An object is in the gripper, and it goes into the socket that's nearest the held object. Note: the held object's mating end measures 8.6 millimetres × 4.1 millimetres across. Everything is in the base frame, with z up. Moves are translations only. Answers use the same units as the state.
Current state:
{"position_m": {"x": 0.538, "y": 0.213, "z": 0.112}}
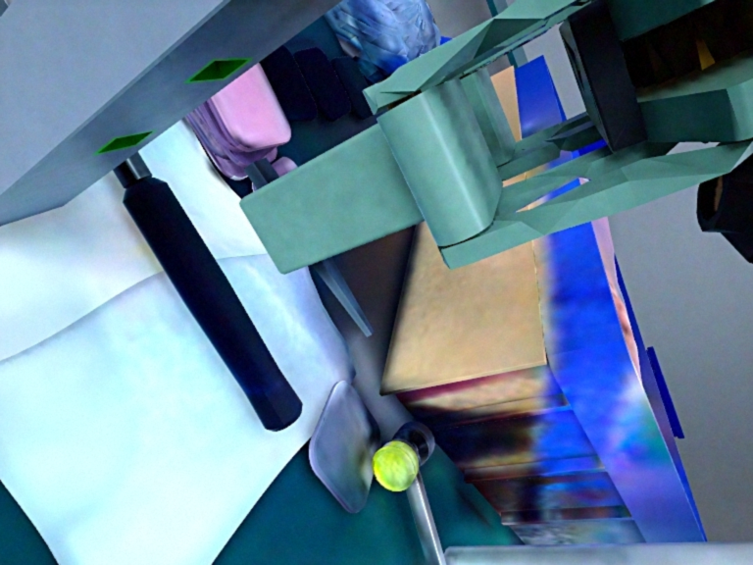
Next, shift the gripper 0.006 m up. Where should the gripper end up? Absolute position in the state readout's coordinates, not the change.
{"x": 0.538, "y": 0.213, "z": 0.118}
